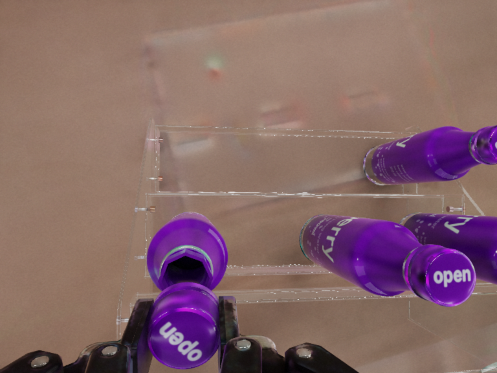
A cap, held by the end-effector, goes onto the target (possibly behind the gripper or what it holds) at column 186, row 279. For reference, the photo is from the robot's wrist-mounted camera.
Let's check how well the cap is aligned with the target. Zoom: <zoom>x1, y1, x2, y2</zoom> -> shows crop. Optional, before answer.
<zoom>100, 163, 310, 373</zoom>
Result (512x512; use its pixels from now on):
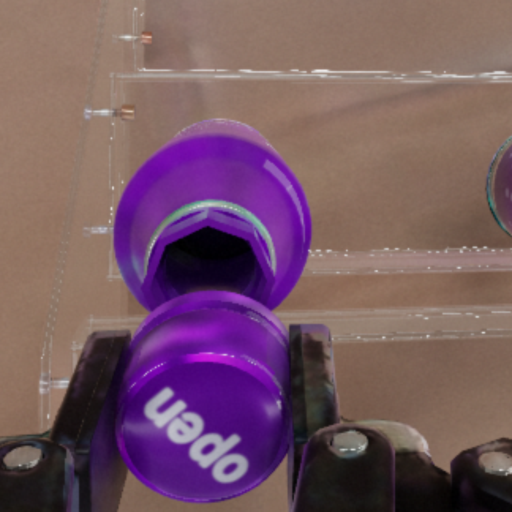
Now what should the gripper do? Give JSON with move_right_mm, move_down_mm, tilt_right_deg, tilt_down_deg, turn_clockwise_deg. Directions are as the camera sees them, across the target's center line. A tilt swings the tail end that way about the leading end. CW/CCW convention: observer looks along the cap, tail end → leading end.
{"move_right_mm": -0.7, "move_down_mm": -12.2, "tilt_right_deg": 3, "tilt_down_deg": -17, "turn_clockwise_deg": 0}
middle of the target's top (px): [209, 284]
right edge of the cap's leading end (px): [297, 366]
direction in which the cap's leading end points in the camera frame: [-0.08, -0.25, 0.96]
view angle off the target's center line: 12°
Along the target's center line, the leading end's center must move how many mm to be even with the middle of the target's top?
Unclear when looking along the axis: probably 0 to 12 mm. A look from the side would settle it.
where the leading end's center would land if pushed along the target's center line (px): [212, 352]
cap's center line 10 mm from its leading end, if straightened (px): [210, 385]
